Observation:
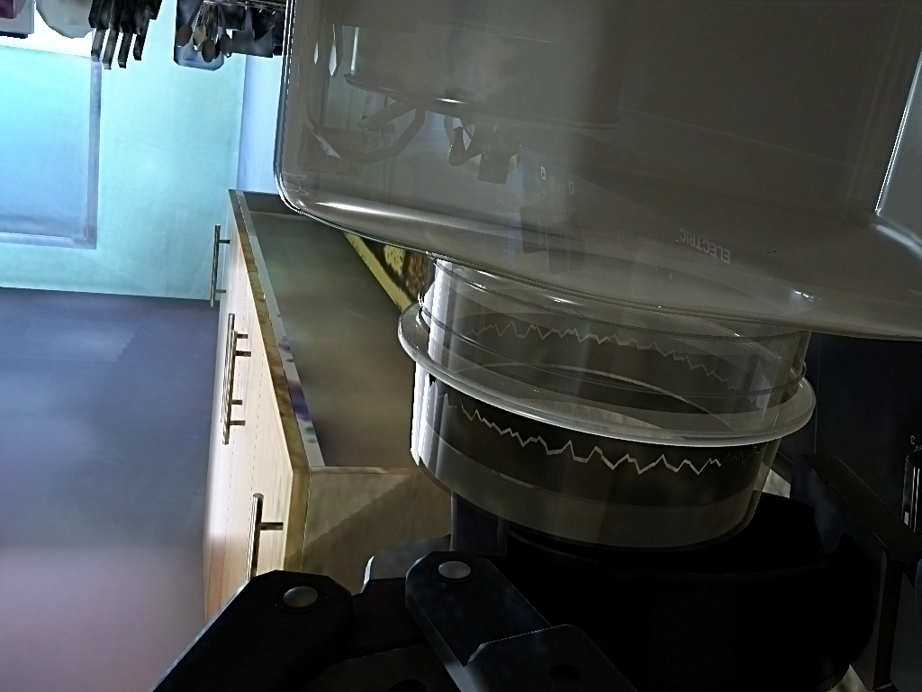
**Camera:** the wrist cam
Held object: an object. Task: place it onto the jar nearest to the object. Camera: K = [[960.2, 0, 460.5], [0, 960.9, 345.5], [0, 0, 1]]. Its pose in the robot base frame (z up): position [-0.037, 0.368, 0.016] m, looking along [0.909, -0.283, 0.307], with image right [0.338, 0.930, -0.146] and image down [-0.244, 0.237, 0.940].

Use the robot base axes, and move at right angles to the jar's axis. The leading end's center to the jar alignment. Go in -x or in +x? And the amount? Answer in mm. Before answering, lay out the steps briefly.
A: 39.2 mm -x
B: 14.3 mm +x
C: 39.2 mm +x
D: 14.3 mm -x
Move right ≈ -13.8 mm, along [0.09, 1.00, 0.00]
Move away from the camera ≈ -13.1 mm, along [1.00, -0.09, 0.00]
x: -13.8 × 0.09 + -13.1 × 1.0 = -14.3 mm
Answer: D

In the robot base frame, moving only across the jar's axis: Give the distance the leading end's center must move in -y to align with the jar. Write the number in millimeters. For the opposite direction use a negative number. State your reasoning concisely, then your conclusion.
Move right ≈ -13.8 mm, along [0.09, 1.00, 0.00]
Move away from the camera ≈ -13.1 mm, along [1.00, -0.09, 0.00]
y: -13.8 × 1.0 + -13.1 × -0.09 = -12.6 mm
Answer: 12.6

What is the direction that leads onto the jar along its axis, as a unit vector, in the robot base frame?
[0.00, 0.00, -1.00]

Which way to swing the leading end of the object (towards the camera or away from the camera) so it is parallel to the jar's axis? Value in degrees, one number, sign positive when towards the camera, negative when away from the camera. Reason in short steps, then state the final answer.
Leading end at (665, 517)
10 mm back along its center line: (663, 580)
If it were straight, that would be at (651, 573)
The difference has a component of 5.8 px towards the camera
At about 3.15 px/mm, that's 5.8 / 3.15 = 1.8 mm
Its back end leans asin(1.8 / 10) = 10° that way, so its leading end points away from the camera
Answer: 10

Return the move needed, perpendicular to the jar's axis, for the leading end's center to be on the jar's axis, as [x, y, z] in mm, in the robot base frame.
[-14.4, -12.5, 0.0]

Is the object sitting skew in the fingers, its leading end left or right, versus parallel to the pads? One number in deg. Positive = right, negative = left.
0

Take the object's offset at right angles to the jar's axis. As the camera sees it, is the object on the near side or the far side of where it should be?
the far side
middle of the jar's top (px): (580, 461)
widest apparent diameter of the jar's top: 352 px
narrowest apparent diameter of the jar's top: 141 px
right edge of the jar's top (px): (757, 504)
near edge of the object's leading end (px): (655, 571)
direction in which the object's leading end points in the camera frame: [0.01, -1.00, -0.09]
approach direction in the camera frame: [0.15, -0.94, -0.31]
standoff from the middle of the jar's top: 11.4 mm
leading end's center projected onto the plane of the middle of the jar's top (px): (681, 450)
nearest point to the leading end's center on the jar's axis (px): (565, 532)
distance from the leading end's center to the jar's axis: 19.0 mm
